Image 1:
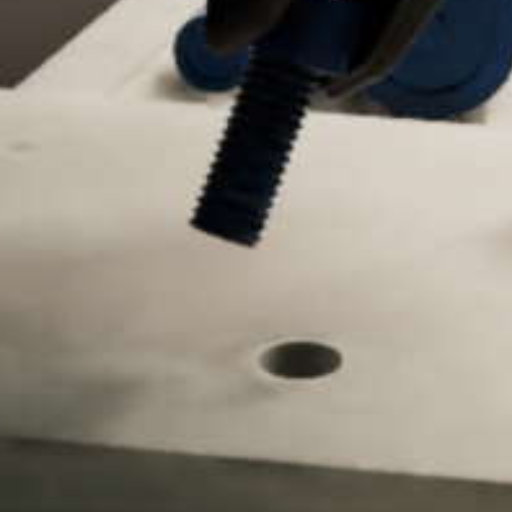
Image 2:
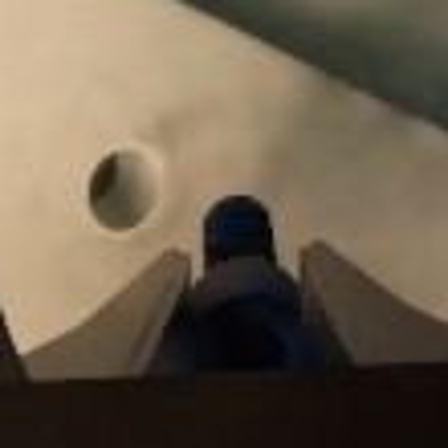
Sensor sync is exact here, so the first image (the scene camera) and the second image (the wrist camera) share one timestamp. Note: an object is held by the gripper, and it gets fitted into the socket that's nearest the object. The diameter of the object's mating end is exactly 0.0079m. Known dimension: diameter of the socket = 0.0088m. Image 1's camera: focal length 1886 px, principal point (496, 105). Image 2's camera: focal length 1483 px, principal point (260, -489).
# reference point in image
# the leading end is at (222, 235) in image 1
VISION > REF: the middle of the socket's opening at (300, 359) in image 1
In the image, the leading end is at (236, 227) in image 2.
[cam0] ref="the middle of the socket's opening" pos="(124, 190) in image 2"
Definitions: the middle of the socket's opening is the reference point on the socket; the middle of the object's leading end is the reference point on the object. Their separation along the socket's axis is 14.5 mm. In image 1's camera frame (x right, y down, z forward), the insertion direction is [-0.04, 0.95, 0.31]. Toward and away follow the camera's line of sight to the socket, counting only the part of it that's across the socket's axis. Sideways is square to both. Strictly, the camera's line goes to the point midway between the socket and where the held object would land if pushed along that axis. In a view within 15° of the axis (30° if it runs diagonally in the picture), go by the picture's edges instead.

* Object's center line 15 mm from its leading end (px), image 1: (271, 102)
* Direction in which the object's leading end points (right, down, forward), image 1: [-0.34, 0.94, 0.00]
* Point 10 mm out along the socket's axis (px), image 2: (156, 207)
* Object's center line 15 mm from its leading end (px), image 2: (243, 292)
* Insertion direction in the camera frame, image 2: [-0.45, 0.19, 0.87]
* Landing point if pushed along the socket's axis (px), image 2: (185, 201)
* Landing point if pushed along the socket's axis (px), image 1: (223, 359)
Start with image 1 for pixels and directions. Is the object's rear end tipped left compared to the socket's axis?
No
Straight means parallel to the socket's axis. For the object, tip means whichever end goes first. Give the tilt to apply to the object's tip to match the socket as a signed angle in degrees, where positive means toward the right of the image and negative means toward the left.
+20°
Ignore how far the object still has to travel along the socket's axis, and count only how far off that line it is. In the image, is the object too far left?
Yes
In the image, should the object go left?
No
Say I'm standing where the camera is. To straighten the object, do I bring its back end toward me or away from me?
Toward
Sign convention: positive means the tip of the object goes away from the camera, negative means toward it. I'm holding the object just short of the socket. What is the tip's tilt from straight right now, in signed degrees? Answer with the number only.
-16
